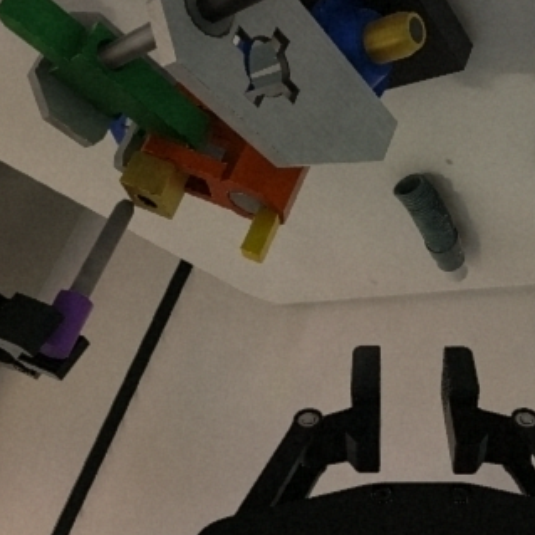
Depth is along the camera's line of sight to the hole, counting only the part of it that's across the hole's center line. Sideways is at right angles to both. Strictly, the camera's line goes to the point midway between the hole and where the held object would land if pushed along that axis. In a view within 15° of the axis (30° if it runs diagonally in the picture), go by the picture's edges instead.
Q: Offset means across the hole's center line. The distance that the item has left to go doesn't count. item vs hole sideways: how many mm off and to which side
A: 6.0 mm, left
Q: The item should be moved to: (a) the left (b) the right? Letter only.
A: b
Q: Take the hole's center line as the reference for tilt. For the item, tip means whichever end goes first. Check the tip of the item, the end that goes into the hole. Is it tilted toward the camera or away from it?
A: Away from it
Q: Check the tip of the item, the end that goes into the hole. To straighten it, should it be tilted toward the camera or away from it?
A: Toward the camera
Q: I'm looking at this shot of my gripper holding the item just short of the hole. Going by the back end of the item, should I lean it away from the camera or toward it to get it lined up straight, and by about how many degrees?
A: Away from the camera, 16°
